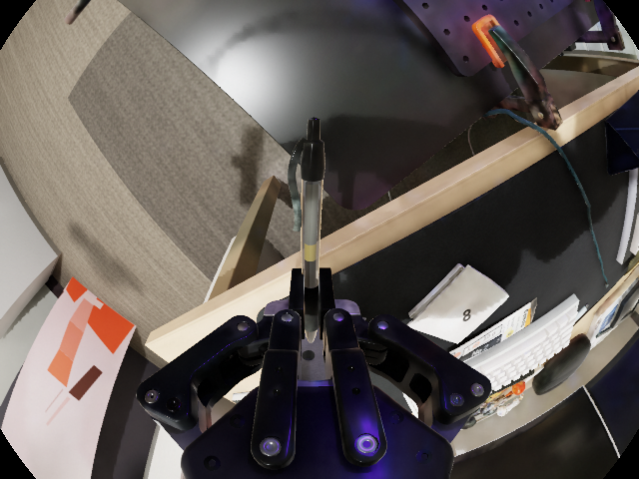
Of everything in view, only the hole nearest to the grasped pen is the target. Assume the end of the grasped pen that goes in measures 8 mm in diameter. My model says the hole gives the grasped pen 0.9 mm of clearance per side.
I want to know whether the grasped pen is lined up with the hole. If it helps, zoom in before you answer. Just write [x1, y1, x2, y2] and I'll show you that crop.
[270, 300, 370, 400]
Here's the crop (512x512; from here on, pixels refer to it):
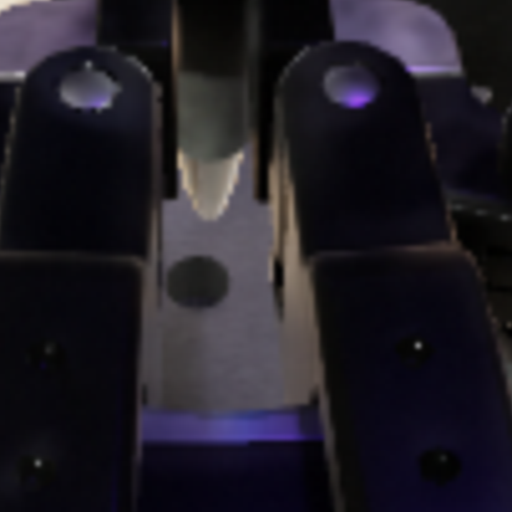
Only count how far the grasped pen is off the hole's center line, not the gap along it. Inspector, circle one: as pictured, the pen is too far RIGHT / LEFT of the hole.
Right
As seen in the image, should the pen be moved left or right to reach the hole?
Left
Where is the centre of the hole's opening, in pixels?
[197, 282]
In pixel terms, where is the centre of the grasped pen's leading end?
[209, 208]
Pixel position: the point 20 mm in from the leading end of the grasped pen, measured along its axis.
[209, 117]
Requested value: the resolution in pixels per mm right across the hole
6.7
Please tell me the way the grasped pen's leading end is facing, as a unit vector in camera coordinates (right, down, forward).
[-0.03, 0.86, 0.51]
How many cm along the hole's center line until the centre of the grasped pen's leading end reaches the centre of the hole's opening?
1.60 cm
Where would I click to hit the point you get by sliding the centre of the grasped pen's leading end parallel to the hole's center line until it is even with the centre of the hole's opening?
[210, 271]
